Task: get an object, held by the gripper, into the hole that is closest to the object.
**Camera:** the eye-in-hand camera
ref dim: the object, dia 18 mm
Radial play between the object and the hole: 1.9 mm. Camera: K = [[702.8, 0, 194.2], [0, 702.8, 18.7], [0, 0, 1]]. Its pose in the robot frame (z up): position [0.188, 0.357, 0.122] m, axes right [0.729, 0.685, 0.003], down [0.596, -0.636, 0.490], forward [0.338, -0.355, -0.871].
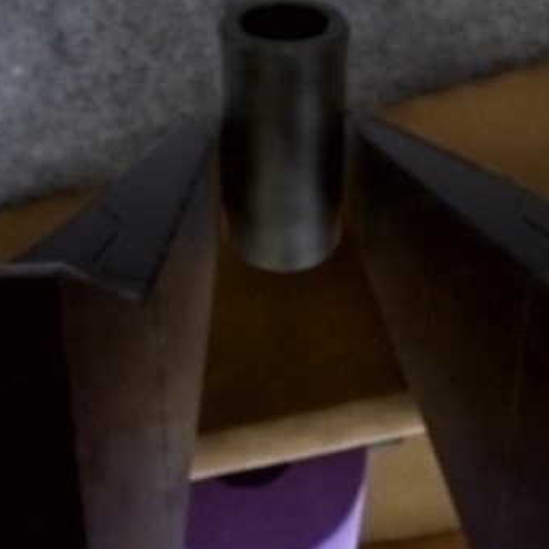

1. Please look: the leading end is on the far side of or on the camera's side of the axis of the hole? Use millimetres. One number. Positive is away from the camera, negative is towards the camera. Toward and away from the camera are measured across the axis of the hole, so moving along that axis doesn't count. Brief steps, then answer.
Leading end at x=280, y=231, hole at x=243, y=428
Gap along the axis ≈ 56.3 mm
Pushed straight in, it lands at x=271, y=440
Its miss has a component of 10.2 px towards the camera
Scale that way ≈ 5.11 px/mm
Offset = 10.2 / 5.11 = 2.0 mm
=> -2.0
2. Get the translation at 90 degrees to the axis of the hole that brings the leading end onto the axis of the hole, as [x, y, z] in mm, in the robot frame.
[-3.8, -3.8, -2.6]
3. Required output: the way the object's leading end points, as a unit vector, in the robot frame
[0.71, -0.70, 0.09]
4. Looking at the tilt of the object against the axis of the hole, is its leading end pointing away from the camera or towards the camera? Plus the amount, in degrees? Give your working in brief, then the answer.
Leading end at x=280, y=231
30 mm back along its center line: x=283, y=59
If it were straight, that would be at x=286, y=69
The difference has a component of 10.7 px away from the camera
At about 4.02 px/mm, that's 10.7 / 4.02 = 2.7 mm
Its tail end leans asin(2.7 / 30) = 5° that way, so its leading end points towards the camera
=> 5° towards
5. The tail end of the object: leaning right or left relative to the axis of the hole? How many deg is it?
1° left
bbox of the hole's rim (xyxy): [188, 377, 299, 487]
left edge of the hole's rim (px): x=188, y=423
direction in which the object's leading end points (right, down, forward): [0.04, 0.91, 0.41]
